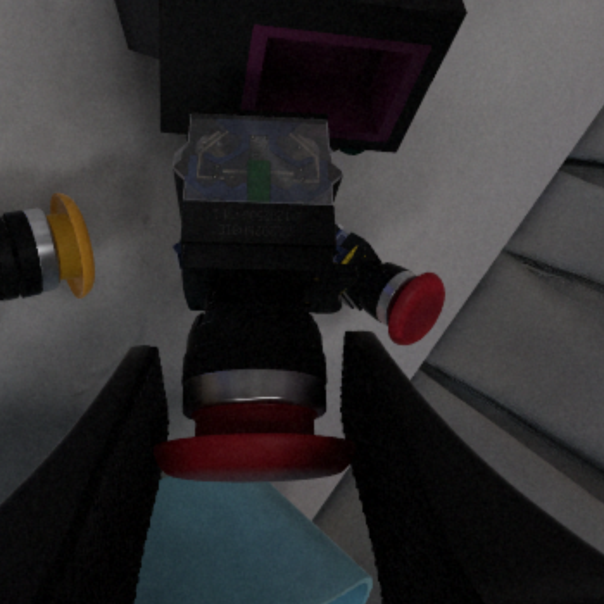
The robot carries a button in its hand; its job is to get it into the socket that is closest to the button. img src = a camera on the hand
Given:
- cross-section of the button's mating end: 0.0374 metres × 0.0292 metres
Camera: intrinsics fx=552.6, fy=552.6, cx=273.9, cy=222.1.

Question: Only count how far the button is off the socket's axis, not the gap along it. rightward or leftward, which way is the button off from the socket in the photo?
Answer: leftward

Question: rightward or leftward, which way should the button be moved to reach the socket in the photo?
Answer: rightward

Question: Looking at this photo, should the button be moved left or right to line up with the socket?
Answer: It should be moved right.

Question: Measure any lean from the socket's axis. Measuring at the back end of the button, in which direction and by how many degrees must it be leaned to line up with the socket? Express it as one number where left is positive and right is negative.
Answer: -2°

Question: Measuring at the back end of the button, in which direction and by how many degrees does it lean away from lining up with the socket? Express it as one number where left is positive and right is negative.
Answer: +2°

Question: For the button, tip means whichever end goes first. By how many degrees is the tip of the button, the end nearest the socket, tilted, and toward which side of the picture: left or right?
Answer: 2° to the right

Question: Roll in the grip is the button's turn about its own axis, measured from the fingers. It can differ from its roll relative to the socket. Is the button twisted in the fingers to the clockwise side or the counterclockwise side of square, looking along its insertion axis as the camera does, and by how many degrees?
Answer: the clockwise side, 6 degrees

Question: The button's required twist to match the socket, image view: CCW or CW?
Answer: CW

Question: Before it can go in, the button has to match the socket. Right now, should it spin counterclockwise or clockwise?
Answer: clockwise

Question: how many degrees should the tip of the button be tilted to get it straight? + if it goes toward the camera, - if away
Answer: -6°

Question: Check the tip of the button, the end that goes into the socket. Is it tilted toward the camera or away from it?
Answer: Toward the camera

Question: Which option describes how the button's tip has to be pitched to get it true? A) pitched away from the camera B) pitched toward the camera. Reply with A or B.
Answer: A

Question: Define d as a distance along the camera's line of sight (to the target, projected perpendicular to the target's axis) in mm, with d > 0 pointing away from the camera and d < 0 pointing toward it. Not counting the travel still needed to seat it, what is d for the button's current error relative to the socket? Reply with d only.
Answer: -2.3

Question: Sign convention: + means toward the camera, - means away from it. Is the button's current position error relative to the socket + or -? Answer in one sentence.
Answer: The error is +.
